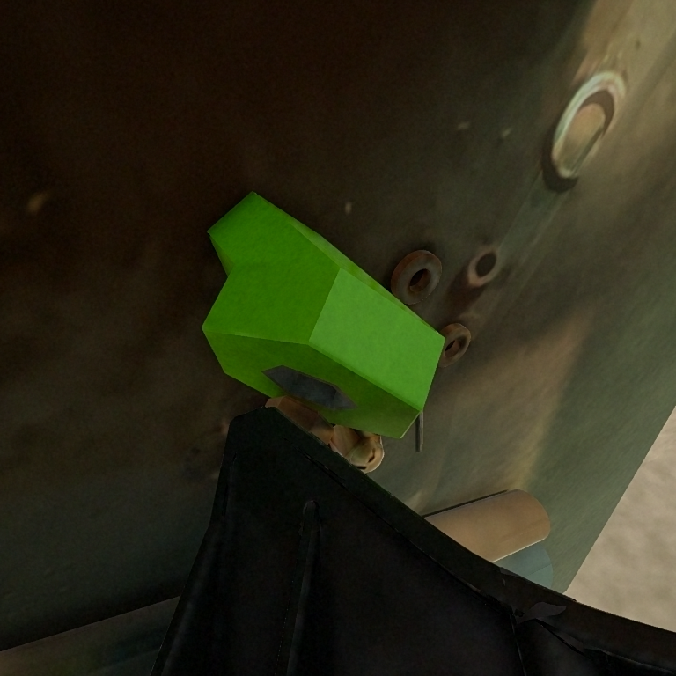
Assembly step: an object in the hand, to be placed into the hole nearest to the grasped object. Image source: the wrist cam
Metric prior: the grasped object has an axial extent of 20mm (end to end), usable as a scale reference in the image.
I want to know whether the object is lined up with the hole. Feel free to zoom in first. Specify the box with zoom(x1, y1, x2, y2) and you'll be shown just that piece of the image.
zoom(210, 310, 380, 480)
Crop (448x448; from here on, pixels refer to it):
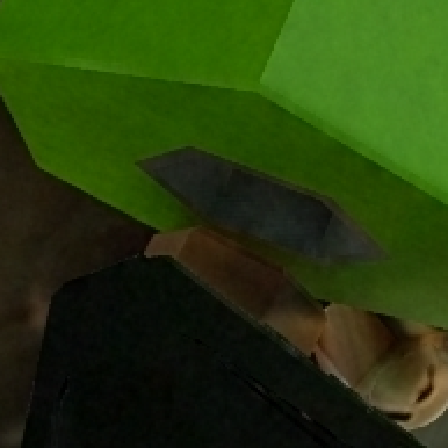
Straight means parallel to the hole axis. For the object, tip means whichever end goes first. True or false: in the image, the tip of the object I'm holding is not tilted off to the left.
True
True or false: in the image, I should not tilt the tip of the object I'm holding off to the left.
False
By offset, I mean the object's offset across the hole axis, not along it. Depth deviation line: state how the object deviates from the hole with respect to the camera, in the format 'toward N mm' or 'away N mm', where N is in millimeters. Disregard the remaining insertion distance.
away 13 mm
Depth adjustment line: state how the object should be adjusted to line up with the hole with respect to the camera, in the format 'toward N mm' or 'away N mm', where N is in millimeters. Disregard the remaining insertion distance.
toward 13 mm
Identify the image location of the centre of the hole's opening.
(261, 210)
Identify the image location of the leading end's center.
(244, 267)
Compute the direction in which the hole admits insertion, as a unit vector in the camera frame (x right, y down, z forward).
[0.35, -0.86, 0.37]
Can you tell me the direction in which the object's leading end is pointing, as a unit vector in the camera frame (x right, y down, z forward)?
[0.43, -0.82, 0.38]
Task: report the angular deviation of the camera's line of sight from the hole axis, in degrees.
75°
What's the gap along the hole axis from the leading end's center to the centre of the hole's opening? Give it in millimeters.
2 mm
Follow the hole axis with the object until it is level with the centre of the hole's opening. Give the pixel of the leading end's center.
(254, 244)
